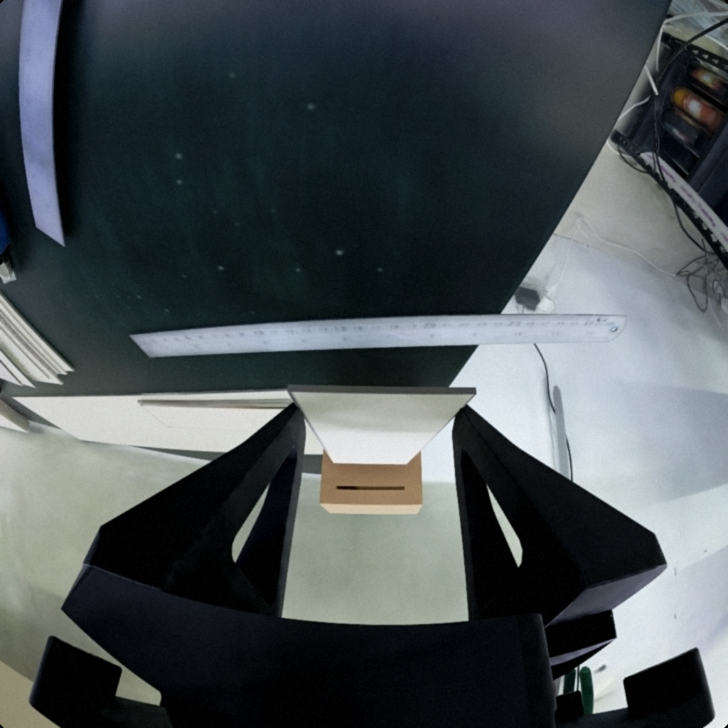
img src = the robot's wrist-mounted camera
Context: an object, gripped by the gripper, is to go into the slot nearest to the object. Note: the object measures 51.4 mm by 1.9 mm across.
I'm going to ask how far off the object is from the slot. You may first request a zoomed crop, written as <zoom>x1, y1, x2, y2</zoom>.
<zoom>200, 250, 480, 530</zoom>
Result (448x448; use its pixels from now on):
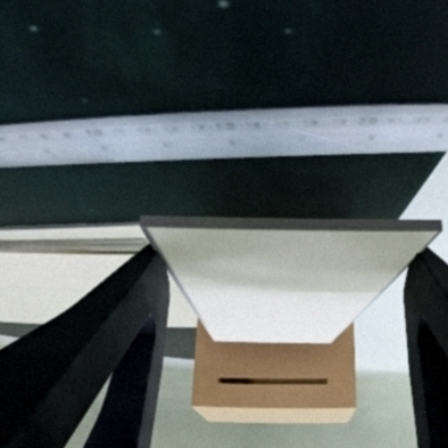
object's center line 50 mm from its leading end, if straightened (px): (265, 302)
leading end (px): (272, 340)

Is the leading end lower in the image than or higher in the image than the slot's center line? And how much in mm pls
higher, 13.4 mm
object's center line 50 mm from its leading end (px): (275, 324)

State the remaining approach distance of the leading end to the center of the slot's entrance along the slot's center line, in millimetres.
Can't tell exactly when looking along the axis: about 4 to 32 mm. A side view would settle it.
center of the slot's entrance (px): (272, 381)

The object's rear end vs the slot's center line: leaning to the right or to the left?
right
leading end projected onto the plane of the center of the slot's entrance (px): (274, 354)

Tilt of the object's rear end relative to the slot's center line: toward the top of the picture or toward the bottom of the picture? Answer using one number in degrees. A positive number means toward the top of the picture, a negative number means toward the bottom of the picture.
-9

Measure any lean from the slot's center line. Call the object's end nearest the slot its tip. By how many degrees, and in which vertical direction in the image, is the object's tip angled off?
9° up
